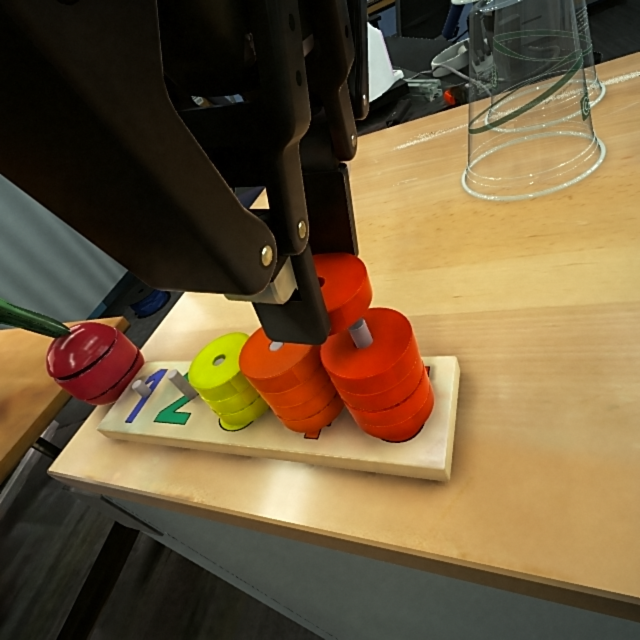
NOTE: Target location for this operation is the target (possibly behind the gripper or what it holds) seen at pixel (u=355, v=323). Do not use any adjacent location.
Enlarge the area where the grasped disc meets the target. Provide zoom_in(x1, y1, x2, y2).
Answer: zoom_in(230, 250, 380, 400)
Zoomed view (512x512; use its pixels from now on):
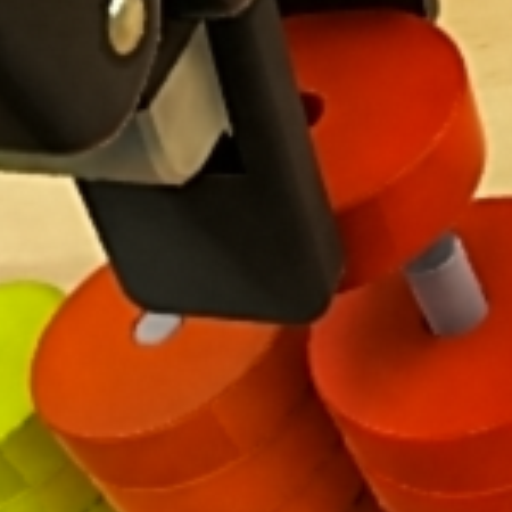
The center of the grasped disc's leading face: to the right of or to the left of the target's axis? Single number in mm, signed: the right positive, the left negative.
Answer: -7.3
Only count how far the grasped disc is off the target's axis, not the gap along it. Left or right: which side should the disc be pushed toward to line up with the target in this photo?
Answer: right
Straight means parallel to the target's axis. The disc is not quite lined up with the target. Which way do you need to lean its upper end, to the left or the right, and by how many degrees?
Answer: To the left, 4°
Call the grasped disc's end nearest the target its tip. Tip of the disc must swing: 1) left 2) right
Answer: 2
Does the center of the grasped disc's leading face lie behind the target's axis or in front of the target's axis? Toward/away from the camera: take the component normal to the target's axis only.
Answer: Behind
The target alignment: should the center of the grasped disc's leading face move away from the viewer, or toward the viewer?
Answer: Toward
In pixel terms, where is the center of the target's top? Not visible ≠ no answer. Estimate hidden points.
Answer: (427, 249)
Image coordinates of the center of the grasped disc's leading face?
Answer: (319, 183)
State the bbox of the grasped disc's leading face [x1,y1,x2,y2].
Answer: [159, 76, 488, 307]
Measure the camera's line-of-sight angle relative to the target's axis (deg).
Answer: 50 degrees
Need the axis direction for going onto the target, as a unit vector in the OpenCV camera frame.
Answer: [0.38, 0.70, 0.60]
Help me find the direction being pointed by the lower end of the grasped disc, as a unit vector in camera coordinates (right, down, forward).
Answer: [0.30, 0.71, 0.63]
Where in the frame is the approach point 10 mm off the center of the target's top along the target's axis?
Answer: (396, 181)
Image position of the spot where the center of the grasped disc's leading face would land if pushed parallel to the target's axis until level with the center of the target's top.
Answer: (350, 242)
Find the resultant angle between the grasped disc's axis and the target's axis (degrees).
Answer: 5 degrees
